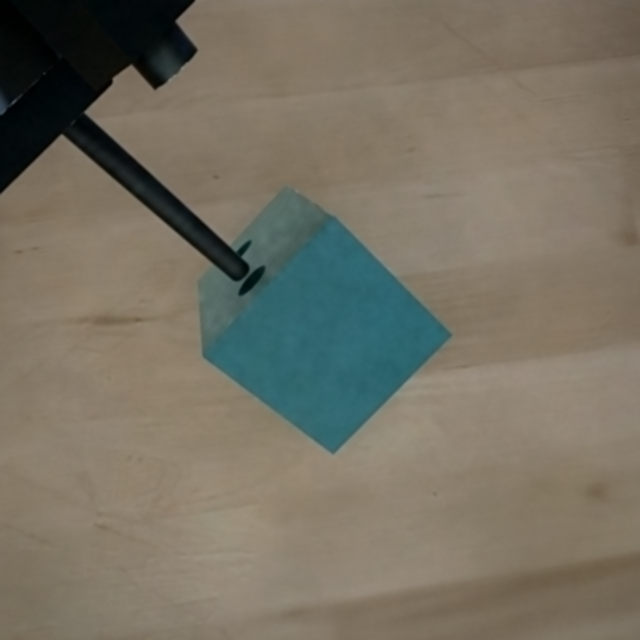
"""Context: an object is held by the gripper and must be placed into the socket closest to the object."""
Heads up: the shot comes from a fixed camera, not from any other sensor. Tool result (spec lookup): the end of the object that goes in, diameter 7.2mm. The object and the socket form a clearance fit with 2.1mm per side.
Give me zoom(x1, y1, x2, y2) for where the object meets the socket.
zoom(140, 170, 300, 330)
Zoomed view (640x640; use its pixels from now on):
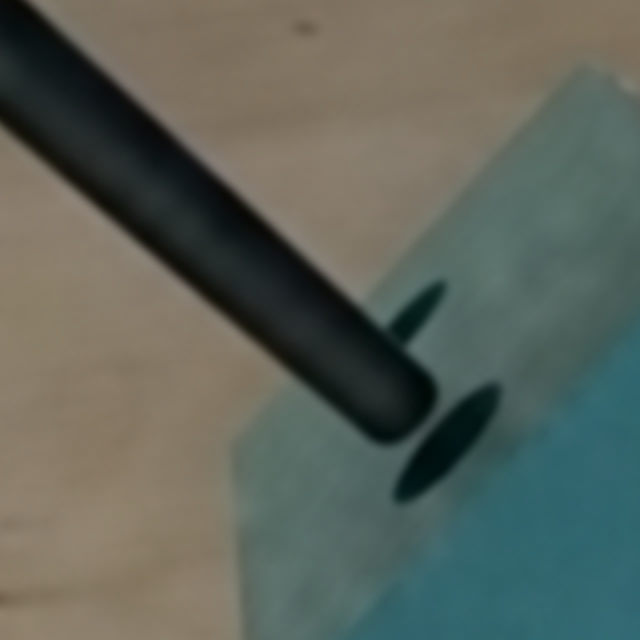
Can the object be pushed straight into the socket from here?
Yes. It's lined up and straight, so slide it straight in.
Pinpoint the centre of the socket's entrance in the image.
(447, 442)
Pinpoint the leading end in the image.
(418, 423)
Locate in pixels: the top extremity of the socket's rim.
(499, 381)
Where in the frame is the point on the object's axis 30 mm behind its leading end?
(74, 117)
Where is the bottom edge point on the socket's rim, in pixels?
(393, 503)
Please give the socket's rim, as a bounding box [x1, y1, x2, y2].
[392, 381, 502, 505]
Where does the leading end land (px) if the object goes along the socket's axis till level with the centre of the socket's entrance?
(445, 446)
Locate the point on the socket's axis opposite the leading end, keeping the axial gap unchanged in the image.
(419, 419)
